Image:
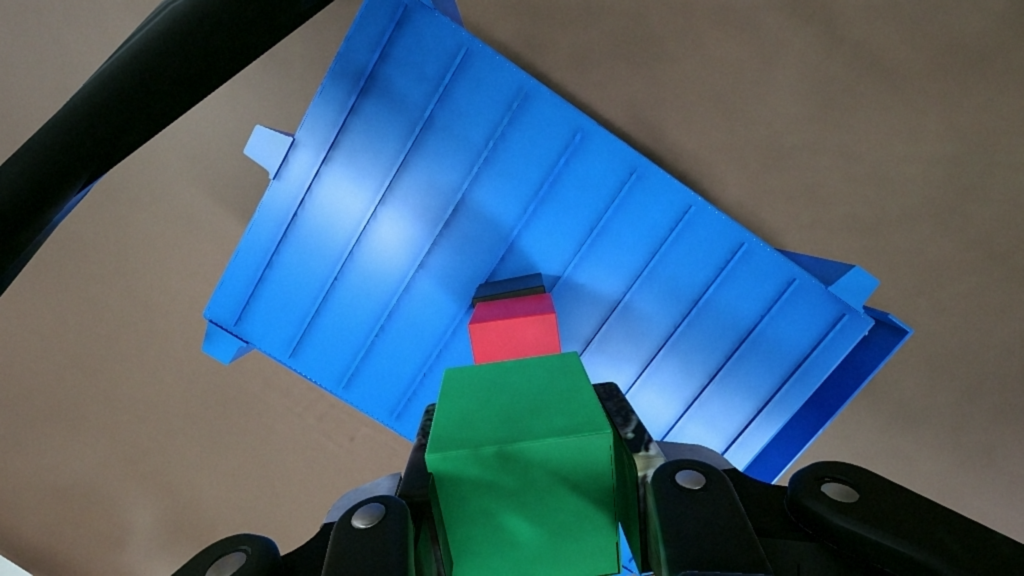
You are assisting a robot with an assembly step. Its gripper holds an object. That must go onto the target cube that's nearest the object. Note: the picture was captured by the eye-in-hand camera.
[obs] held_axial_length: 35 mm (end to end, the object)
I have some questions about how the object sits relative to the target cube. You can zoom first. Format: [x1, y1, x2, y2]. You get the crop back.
[290, 166, 700, 576]
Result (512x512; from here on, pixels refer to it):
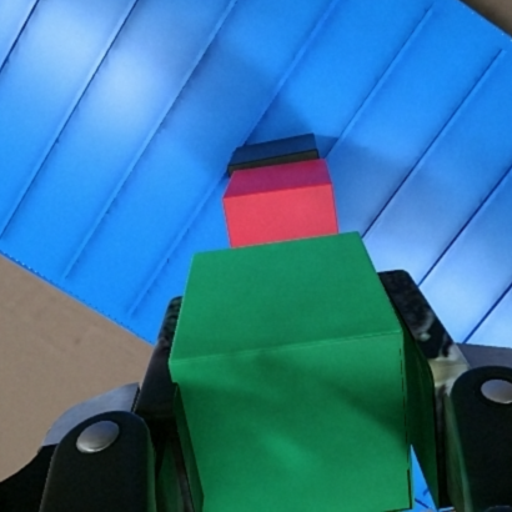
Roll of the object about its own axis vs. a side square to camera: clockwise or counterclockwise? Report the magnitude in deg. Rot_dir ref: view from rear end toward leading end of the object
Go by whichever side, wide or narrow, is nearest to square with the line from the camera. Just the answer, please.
counterclockwise, 2 degrees
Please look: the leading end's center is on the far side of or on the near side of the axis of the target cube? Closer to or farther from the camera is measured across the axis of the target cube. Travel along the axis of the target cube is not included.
near side
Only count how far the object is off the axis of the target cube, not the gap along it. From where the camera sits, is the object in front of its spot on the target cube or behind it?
in front
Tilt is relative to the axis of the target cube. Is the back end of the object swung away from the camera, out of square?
Yes
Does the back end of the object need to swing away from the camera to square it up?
No
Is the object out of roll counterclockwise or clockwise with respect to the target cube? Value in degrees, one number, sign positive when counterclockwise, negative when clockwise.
-1
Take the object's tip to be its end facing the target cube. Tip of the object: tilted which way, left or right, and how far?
4° to the left
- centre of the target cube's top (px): (284, 242)
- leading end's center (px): (285, 313)
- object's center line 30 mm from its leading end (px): (296, 416)
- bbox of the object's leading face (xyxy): [192, 229, 371, 390]
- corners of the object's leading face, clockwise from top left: (192, 252), (358, 229), (371, 369), (218, 390)
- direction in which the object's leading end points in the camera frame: [-0.05, -0.28, 0.96]
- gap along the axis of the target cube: 54.7 mm
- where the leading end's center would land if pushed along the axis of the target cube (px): (287, 226)
